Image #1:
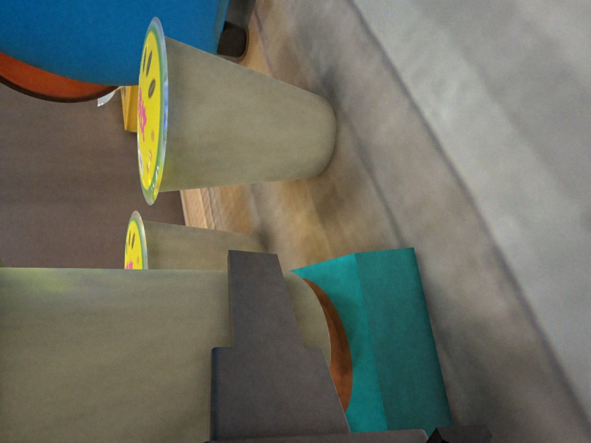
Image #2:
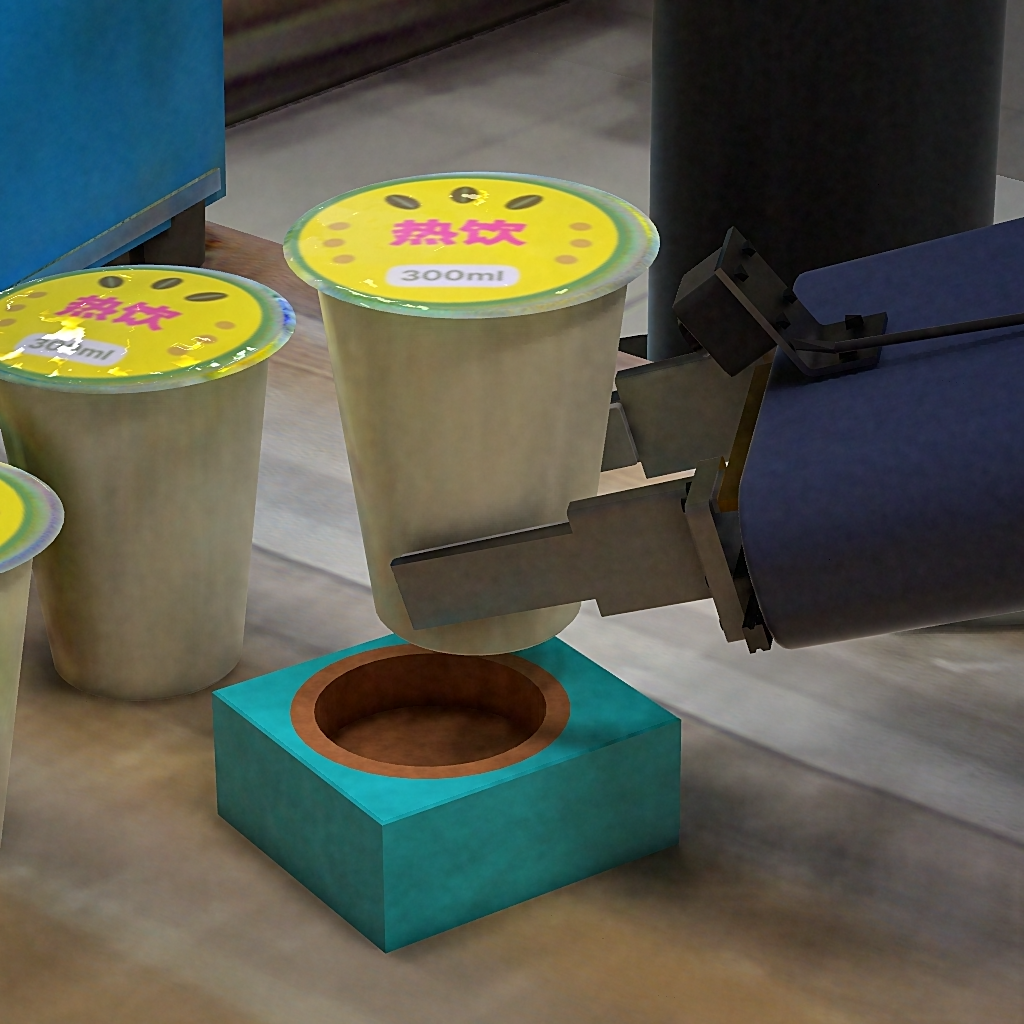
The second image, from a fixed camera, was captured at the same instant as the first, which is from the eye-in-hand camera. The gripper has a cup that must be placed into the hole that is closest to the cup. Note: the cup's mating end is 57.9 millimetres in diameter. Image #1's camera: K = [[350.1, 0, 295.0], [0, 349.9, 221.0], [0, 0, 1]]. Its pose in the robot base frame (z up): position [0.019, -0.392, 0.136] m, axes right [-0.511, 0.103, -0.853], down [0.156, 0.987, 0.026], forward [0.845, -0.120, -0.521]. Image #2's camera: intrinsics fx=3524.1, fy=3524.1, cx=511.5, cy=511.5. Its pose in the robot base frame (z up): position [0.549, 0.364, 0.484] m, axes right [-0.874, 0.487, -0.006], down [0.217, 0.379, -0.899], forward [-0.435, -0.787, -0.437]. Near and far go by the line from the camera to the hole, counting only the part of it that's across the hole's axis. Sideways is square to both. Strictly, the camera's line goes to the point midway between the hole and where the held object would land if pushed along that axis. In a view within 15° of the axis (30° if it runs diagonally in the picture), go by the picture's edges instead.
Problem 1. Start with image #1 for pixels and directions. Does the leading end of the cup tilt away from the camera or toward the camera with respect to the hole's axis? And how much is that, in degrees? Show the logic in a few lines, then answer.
If it were straight, the cup would be seen about 61° from end-on
It's seen about 62° from end-on
Its rear end leans 62 - 61 = 1° away from the camera, so its leading end points toward the camera
Final answer: 1° toward
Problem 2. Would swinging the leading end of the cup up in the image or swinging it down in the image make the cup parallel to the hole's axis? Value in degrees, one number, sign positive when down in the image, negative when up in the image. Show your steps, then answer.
Leading end at [296, 331]
50 mm back along its center line: [181, 359]
If it were straight, that would be at [182, 357]
The difference has a component of 1.9 px down in the image
At about 2.83 px/mm, that's 1.9 / 2.83 = 0.7 mm
Its rear end leans asin(0.7 / 50) = 1° that way, so its leading end points up in the image
Final answer: 1
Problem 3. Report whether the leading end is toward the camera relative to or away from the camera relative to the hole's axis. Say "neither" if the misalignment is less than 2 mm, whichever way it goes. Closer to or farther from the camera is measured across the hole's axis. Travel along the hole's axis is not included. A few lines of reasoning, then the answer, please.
Image #1: leading end at [296, 331], hole at [306, 348]
Image #2: leading end at [478, 607], hole at [430, 708]
Let g be the gap along the axis, d the offset away from image #1's camera, and s the offset downward in image #1
s ≈ -8.4 mm
In image #1 it looks 2.5 mm out along the axis: 0.86 g + 0.51 d + 0.01 s = 2.5
In image #2 it looks 26.2 mm out along the axis: 0.87 g - 0.32 d - 0.37 s = 26.2
Solving: g = 17.5 mm, d = -24.5 mm
Final answer: Toward
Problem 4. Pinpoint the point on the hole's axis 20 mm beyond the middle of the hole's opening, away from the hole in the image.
[272, 357]
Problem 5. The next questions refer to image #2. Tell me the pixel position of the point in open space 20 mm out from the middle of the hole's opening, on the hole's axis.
[429, 640]
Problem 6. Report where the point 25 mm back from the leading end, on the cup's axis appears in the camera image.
[476, 523]
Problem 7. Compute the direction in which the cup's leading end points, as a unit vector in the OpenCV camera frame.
[0.01, 0.89, 0.46]
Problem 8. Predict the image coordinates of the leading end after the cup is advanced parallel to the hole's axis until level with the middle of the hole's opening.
[478, 666]
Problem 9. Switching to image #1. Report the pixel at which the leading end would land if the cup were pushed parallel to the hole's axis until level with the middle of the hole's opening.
[328, 324]
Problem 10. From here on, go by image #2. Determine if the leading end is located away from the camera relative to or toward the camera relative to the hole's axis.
Away
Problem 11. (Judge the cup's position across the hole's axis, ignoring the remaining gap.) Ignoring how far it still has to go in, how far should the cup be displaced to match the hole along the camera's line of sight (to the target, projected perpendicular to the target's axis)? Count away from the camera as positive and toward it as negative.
-22.7 mm
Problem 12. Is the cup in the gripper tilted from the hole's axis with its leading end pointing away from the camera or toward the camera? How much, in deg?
1° away
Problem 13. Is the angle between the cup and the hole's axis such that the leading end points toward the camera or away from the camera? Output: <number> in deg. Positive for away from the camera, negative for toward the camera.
1
